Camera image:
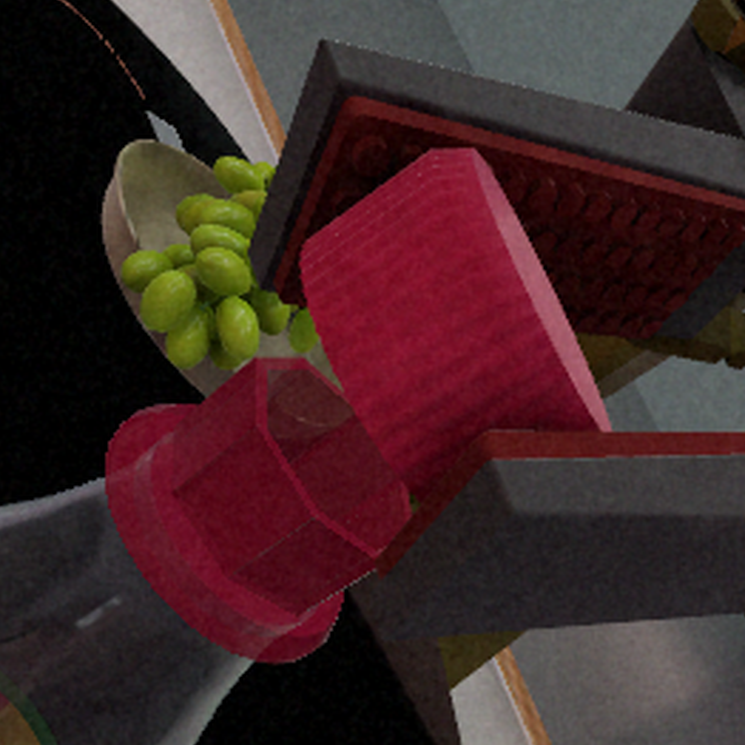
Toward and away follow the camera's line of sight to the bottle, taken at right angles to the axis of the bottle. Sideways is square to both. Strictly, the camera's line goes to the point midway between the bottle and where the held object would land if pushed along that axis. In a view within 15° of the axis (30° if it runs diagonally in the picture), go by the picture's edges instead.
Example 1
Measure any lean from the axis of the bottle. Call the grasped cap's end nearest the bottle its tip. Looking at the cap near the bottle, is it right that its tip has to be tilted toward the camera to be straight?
No

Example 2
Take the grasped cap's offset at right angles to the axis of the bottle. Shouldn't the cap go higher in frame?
No

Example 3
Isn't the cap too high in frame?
Yes

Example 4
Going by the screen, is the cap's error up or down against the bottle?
The error is up on the screen.

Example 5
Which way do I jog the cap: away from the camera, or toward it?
away

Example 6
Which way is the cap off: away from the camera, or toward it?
toward

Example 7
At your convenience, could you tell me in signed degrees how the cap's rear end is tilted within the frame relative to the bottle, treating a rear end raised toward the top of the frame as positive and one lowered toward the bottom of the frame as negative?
-4°
